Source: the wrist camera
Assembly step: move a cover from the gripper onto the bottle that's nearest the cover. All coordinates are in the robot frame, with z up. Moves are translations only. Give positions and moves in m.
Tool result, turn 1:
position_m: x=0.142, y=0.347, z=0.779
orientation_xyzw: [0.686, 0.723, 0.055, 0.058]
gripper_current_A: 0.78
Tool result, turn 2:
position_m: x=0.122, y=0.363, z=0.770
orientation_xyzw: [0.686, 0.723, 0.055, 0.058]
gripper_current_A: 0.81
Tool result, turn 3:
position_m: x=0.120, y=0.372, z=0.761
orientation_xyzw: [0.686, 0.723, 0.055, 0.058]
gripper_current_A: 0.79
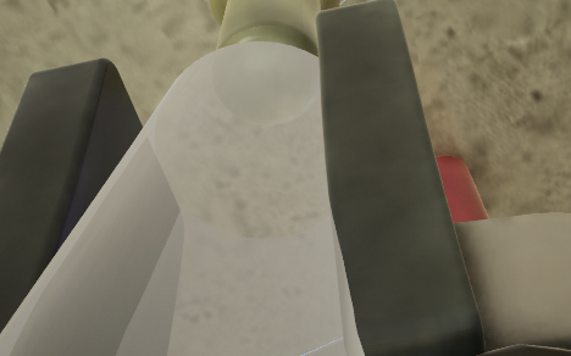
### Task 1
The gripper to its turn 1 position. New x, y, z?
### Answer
x=0.142, y=0.347, z=0.779

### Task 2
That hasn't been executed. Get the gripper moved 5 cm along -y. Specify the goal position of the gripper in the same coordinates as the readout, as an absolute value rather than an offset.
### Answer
x=0.120, y=0.322, z=0.761
